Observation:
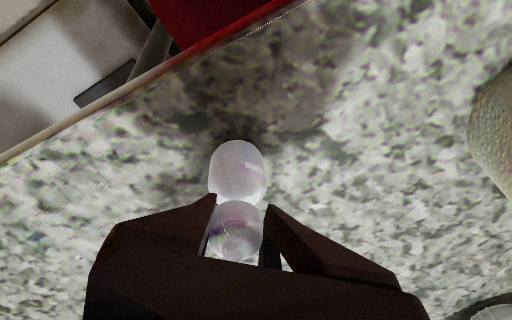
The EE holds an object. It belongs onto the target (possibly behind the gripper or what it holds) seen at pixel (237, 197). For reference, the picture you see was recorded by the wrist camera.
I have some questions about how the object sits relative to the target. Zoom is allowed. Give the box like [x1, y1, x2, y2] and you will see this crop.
[150, 140, 310, 300]
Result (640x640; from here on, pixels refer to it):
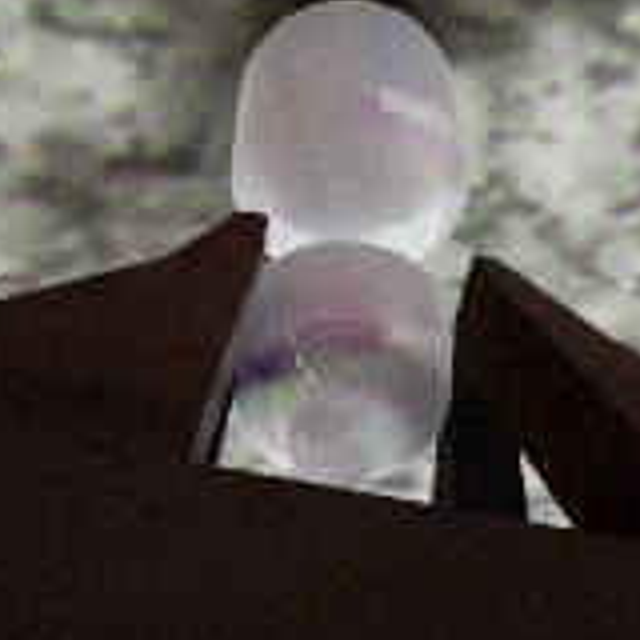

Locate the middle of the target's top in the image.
x=351, y=230

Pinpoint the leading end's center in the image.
x=347, y=318

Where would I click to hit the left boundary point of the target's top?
x=279, y=232

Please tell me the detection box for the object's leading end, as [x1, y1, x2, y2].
[239, 236, 454, 394]

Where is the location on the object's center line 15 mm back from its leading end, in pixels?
x=337, y=424

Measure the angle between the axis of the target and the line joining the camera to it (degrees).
41°

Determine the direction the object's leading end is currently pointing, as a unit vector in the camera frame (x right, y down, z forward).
[0.02, -0.57, 0.82]

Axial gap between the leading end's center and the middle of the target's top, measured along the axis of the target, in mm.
22.5 mm

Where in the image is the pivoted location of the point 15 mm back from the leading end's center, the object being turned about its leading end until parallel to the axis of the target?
x=349, y=426

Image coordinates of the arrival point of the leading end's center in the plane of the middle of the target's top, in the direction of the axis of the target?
x=344, y=183

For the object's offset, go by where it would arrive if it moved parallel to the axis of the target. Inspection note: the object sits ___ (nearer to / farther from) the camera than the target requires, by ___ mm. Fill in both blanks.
Nearer to, 7.3 mm

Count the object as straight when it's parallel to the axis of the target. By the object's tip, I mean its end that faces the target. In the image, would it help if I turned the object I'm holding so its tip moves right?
No

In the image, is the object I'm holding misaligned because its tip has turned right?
Yes
